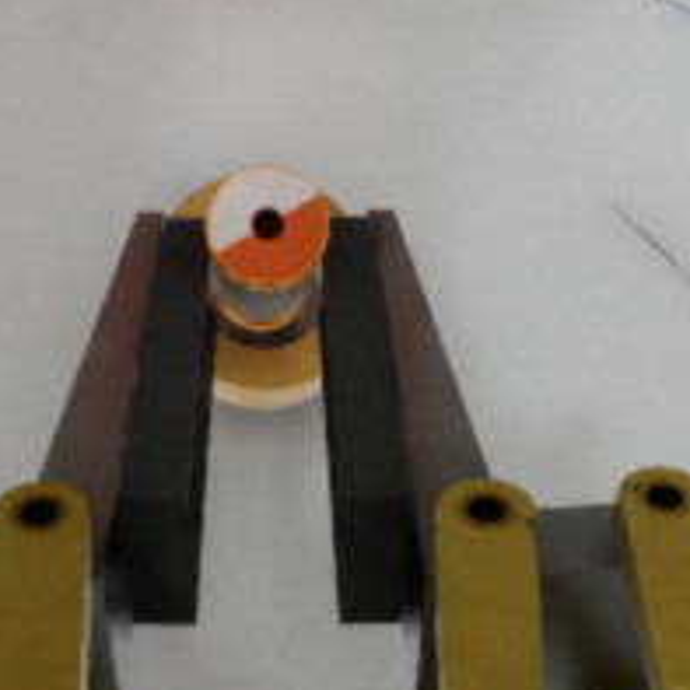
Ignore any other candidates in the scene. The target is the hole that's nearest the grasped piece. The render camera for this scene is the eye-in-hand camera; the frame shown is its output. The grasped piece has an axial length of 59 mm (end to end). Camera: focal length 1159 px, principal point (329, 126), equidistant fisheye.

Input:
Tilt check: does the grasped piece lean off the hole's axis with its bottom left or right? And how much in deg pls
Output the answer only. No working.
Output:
0°
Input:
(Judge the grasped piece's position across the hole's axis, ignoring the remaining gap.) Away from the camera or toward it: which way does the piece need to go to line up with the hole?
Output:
away
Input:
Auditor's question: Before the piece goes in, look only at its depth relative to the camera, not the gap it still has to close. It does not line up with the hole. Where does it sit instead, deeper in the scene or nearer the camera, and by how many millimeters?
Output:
Nearer the camera, 3 mm
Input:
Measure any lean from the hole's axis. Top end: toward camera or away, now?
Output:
toward
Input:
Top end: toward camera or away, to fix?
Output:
away
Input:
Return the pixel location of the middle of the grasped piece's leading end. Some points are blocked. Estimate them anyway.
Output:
(261, 284)
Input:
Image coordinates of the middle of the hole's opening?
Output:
(261, 277)
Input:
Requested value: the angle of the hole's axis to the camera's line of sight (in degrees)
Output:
16
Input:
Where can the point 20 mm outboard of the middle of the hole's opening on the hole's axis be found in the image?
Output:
(265, 246)
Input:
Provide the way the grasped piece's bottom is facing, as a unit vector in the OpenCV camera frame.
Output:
[-0.07, 0.28, 0.96]
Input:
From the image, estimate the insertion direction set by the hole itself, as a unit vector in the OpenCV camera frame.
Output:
[-0.08, 0.40, 0.91]
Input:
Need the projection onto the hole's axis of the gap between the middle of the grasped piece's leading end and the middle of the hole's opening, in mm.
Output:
4
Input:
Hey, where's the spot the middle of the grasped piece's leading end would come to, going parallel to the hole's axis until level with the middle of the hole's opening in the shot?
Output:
(260, 290)
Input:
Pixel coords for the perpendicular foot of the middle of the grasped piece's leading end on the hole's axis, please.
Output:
(262, 271)
